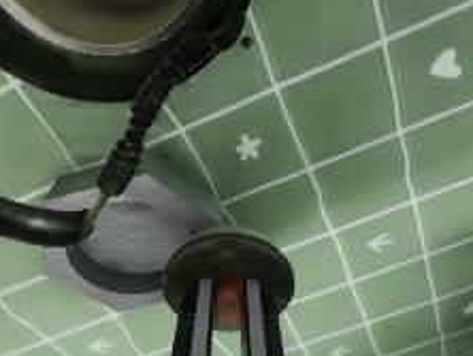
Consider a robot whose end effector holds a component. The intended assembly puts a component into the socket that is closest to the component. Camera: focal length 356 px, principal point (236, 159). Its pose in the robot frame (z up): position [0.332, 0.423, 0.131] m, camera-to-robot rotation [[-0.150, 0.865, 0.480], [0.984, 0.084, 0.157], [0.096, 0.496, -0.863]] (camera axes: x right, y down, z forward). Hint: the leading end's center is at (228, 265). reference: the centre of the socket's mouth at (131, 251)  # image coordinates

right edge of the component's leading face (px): (279, 269)
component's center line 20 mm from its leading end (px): (228, 300)
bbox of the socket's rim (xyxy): [65, 201, 193, 294]
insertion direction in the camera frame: [-0.10, -0.50, 0.86]
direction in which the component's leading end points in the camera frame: [-0.01, -0.48, 0.88]
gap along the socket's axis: 10 mm
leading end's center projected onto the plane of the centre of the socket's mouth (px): (227, 250)
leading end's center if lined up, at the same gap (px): (127, 268)
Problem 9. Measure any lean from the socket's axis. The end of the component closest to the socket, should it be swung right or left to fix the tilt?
It should be swung left.
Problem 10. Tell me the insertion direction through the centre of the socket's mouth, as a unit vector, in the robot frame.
[0.00, 0.00, -1.00]
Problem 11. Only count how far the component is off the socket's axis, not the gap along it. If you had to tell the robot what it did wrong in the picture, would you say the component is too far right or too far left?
I'd say it's too far right.
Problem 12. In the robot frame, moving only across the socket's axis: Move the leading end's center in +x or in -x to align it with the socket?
+x
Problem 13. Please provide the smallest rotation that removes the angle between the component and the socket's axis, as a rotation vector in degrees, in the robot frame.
[-5, 0, 0]
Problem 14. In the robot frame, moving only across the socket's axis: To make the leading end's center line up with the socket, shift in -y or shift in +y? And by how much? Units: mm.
-y, 46 mm
